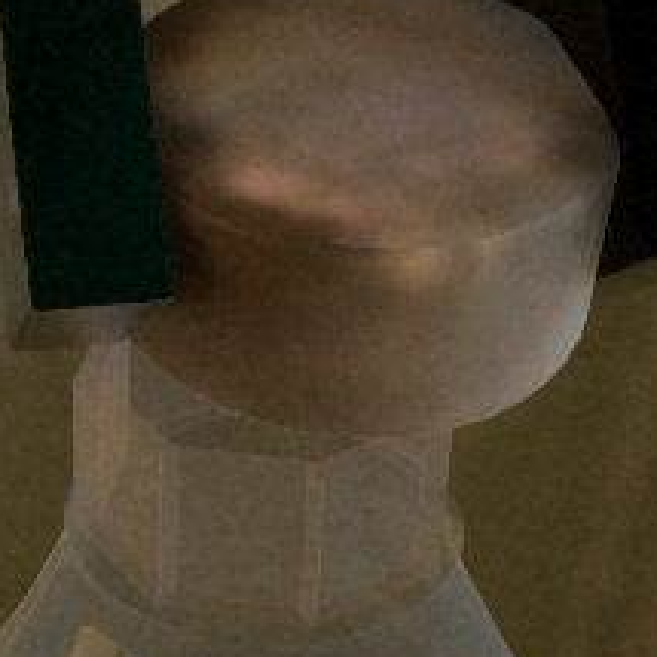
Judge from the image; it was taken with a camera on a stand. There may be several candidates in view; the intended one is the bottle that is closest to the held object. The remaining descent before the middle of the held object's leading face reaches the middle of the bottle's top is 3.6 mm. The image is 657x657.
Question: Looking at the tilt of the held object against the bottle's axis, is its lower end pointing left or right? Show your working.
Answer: Lower end at [340, 283]
10 mm back along its center line: [353, 144]
If it were straight, that would be at [349, 129]
The difference has a component of 5.0 px right
At about 17.91 px/mm, that's 5.0 / 17.91 = 0.3 mm
Its rear end leans asin(0.3 / 10) = 2° that way, so its lower end points left
So: Left
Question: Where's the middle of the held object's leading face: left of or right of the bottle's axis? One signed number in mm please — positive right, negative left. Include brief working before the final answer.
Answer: Lower end at [340, 283], bottle at [269, 364]
Gap along the axis ≈ 3.6 mm
Pushed straight on, it lands at [336, 336]
Its miss has a component of 66.4 px right
Scale that way ≈ 16.97 px/mm
Offset = 66.4 / 16.97 = 3.9 mm
So: 3.9
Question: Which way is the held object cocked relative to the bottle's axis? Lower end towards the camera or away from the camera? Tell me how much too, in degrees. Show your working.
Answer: Lower end at [340, 283]
10 mm back along its center line: [353, 144]
If it were straight, that would be at [349, 129]
The difference has a component of 13.0 px towards the camera
At about 7.37 px/mm, that's 13.0 / 7.37 = 1.8 mm
Its rear end leans asin(1.8 / 10) = 10° that way, so its lower end points away from the camera
So: Away, 10°
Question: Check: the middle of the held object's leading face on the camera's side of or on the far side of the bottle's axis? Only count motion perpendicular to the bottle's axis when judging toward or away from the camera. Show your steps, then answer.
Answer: Lower end at [340, 283], bottle at [269, 364]
Gap along the axis ≈ 3.6 mm
Pushed straight on, it lands at [336, 336]
Its miss has a component of 32.4 px away from the camera
Scale that way ≈ 8.74 px/mm
Offset = 32.4 / 8.74 = 3.7 mm
So: Far side
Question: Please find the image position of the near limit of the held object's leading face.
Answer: [334, 452]
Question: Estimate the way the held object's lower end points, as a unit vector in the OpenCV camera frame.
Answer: [0.00, 0.80, 0.60]
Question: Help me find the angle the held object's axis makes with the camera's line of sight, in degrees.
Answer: 51°
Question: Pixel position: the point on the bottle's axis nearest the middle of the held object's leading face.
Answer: [271, 310]
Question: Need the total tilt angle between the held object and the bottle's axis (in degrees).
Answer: 10°
